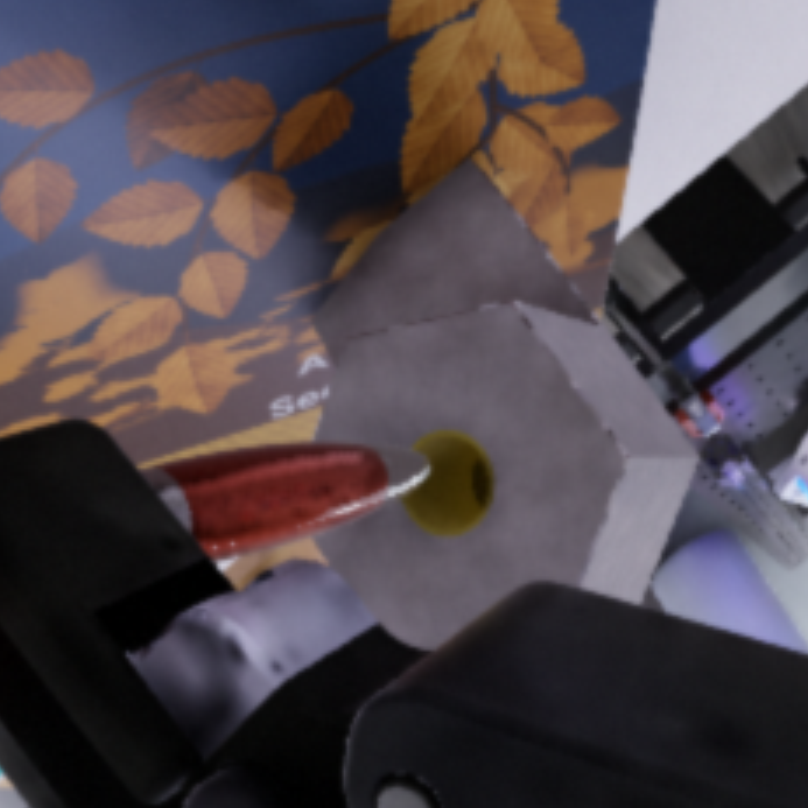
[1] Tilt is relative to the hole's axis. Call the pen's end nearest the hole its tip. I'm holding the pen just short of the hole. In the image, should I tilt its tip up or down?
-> Down

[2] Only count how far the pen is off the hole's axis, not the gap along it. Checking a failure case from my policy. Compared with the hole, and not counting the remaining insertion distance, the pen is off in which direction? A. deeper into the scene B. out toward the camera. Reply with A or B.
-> B

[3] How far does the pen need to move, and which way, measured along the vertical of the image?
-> 2.8 mm toward the bottom

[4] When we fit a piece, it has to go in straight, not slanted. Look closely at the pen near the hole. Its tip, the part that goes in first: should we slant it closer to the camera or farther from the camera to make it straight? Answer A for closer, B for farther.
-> B

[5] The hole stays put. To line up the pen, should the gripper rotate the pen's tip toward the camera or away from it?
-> Rotate the tip 6° away from the camera.
